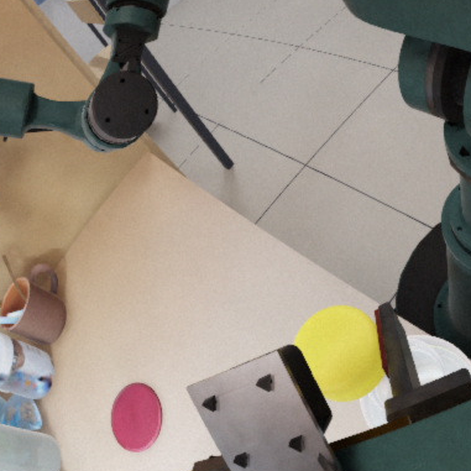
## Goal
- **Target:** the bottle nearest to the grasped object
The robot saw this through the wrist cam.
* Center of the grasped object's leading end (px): [347, 358]
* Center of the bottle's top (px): [404, 376]
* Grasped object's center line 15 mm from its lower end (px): [333, 347]
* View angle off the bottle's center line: 13°
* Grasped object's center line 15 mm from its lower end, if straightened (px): [337, 351]
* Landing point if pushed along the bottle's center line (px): [353, 364]
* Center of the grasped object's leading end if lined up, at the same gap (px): [400, 371]
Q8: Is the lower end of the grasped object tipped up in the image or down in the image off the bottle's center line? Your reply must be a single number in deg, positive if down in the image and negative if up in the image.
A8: +6
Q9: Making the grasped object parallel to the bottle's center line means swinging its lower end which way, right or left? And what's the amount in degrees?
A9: Left, 7°
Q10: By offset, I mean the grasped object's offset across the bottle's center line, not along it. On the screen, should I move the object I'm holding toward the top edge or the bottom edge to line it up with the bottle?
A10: bottom
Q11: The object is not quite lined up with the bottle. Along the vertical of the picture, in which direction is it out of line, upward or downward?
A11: Upward
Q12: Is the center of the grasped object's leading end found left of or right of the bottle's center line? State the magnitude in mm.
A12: Left, 24.0 mm
